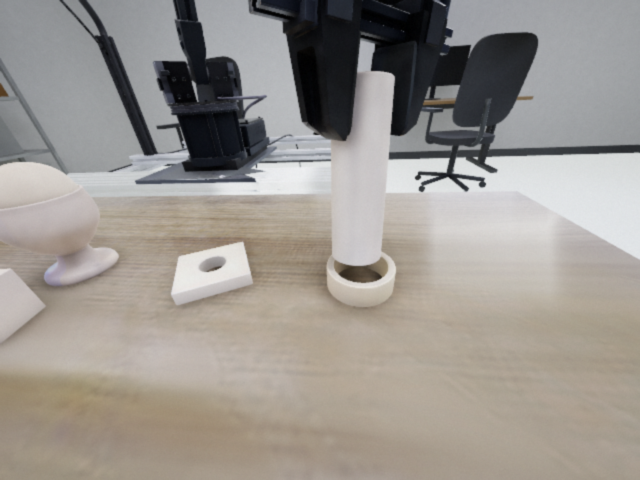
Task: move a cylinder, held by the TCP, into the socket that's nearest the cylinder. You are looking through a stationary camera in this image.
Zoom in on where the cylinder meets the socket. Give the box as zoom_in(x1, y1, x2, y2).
zoom_in(180, 0, 510, 330)
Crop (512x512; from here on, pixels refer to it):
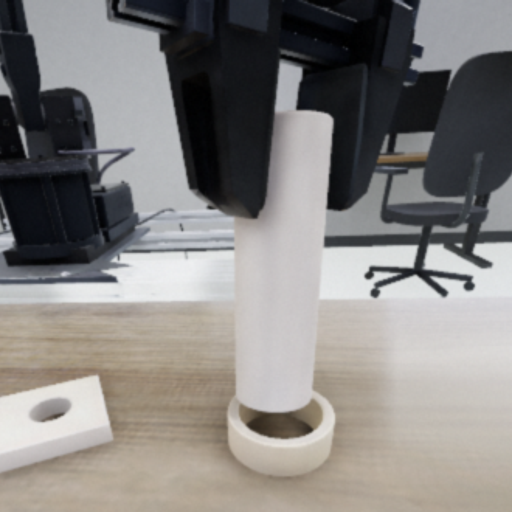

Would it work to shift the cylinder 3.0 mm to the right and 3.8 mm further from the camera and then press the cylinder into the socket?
Not yet. That move goes the wrong way. Swing the cylinder's upper end 8° nearer to the camera, pivoting on its bottom. Shift the cylinder 3.0 mm to the right and 3.8 mm nearer to the camera. Then slide it straight in.
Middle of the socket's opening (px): (280, 409)
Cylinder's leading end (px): (273, 394)
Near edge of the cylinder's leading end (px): (271, 412)
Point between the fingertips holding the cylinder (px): (280, 209)
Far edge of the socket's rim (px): (280, 386)
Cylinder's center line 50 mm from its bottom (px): (277, 262)
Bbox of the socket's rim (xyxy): [237, 386, 323, 438]
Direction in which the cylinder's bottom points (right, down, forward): [0.03, 0.92, 0.39]
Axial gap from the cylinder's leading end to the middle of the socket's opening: 4.3 mm
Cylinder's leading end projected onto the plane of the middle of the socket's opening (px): (272, 403)
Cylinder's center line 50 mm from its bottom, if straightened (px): (277, 266)
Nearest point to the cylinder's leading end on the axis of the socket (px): (280, 400)
